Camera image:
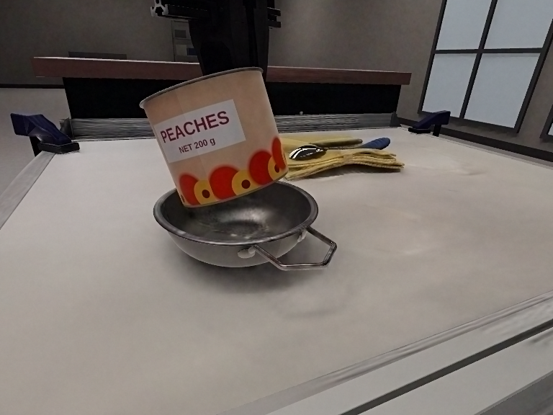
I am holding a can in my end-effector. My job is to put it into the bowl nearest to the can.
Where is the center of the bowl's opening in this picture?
(238, 201)

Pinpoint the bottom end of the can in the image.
(236, 185)

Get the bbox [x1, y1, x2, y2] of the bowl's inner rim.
[162, 177, 310, 239]

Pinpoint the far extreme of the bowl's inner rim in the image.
(238, 177)

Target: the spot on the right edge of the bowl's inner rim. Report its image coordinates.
(310, 201)

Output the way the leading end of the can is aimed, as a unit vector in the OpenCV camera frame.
[0.29, 0.92, 0.28]

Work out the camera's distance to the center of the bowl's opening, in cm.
19.5 cm

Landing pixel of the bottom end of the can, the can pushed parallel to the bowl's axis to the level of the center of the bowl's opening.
(237, 206)

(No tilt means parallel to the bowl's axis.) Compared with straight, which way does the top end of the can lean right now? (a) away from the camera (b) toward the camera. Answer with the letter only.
a

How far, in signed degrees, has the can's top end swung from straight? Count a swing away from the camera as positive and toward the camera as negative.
+10.0°

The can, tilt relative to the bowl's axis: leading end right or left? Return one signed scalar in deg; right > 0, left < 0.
17.9

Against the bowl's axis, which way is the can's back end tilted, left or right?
Left

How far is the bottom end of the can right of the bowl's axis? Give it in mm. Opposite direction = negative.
-1

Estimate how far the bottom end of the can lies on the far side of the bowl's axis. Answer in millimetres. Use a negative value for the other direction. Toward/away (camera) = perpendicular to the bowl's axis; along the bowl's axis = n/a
-7
